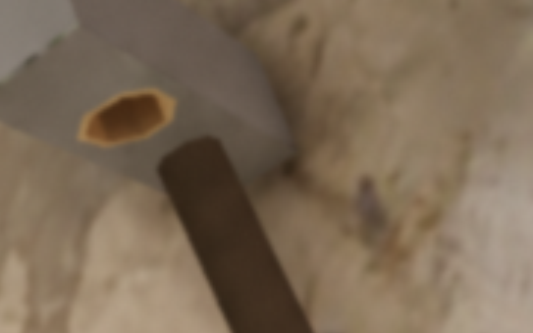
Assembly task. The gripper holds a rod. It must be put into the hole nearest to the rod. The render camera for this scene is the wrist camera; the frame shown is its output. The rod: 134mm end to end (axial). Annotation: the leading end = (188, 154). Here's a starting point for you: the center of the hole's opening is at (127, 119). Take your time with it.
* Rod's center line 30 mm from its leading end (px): (261, 309)
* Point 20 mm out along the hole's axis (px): (159, 213)
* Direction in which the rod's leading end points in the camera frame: [-0.43, -0.85, 0.31]
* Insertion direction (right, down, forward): [-0.35, -0.82, 0.45]
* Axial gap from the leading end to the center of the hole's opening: 13 mm
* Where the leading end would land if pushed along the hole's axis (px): (166, 94)
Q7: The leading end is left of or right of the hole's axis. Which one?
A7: Right
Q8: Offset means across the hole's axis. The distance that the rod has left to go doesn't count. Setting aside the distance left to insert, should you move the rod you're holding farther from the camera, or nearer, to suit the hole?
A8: Farther
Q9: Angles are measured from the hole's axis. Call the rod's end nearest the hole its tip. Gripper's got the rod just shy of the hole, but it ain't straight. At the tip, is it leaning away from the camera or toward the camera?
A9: Toward
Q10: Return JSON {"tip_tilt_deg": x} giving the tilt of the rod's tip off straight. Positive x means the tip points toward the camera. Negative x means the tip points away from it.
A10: {"tip_tilt_deg": 8}
